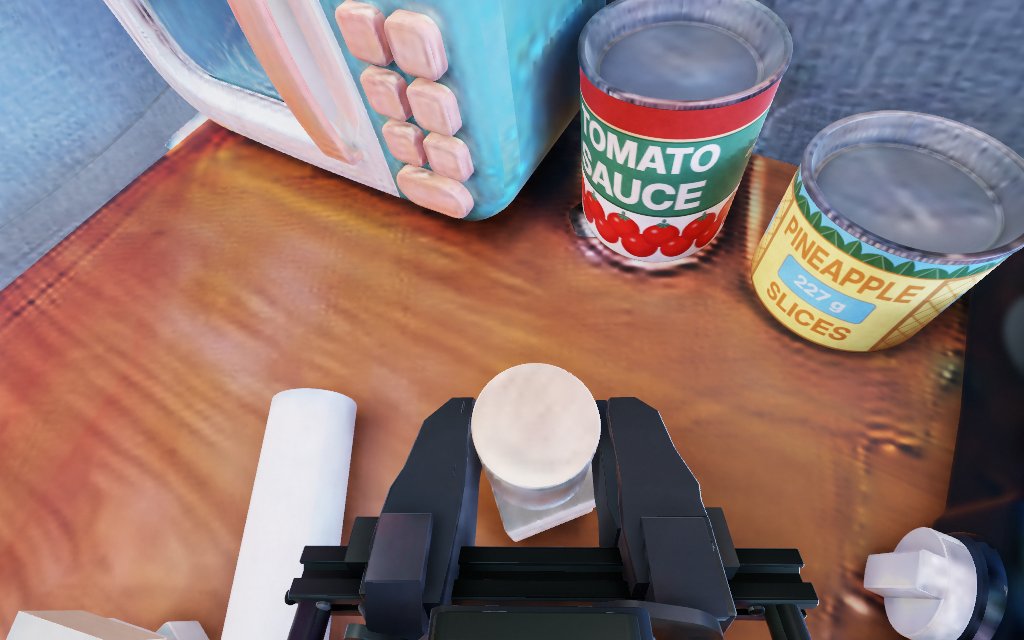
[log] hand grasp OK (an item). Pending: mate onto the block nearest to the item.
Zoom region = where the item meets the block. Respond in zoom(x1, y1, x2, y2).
zoom(370, 340, 630, 600)
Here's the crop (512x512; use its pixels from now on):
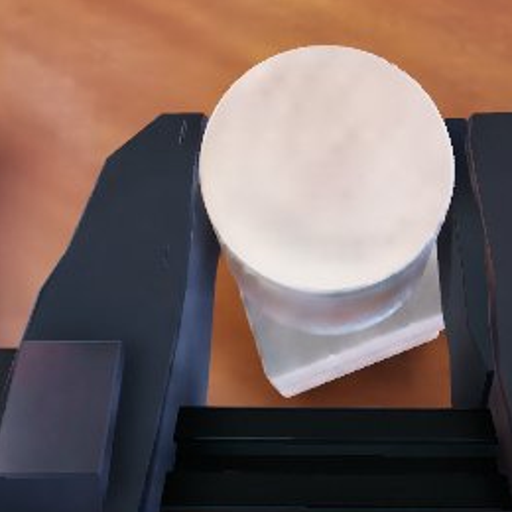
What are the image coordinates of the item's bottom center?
(326, 225)
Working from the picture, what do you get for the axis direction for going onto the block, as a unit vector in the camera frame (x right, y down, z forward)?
[0.11, 0.50, 0.86]
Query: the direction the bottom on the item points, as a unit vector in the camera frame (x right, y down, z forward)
[0.04, 0.50, 0.87]
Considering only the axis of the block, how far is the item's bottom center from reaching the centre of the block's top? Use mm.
Hard to tell when looking along the axis: roughly 5 to 22 mm. A side view would settle it.
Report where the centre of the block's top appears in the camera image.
(332, 246)
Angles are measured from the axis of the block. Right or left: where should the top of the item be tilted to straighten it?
left
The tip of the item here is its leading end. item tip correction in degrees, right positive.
4
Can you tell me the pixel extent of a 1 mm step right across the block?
6.5
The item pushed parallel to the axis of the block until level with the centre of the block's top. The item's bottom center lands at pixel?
(331, 244)
